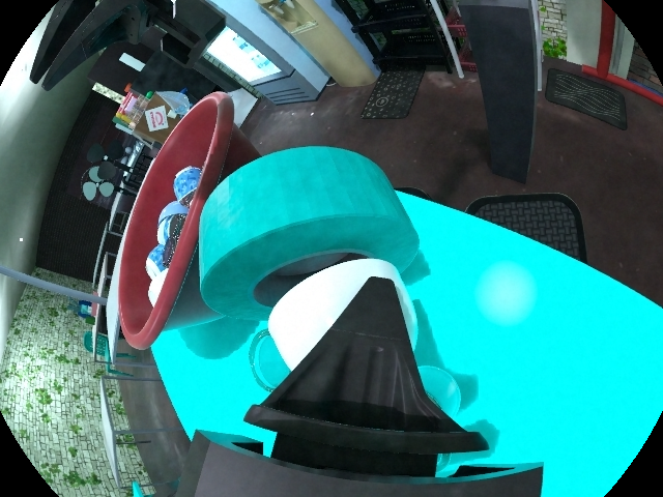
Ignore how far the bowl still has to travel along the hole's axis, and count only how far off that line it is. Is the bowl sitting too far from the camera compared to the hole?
No
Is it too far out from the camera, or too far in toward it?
Too far in toward the camera, 16 mm.
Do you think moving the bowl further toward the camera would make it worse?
Yes
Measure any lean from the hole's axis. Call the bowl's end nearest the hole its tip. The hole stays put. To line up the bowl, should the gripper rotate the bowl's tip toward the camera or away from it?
Rotate the tip 13° toward the camera.
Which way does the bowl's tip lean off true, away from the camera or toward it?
Away
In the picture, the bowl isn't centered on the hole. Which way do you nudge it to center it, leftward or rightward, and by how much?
Leftward, 9 mm
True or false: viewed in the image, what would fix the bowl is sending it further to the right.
False
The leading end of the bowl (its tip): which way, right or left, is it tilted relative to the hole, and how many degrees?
Left, 8°
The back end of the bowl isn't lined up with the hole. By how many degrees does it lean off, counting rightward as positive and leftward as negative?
+8°
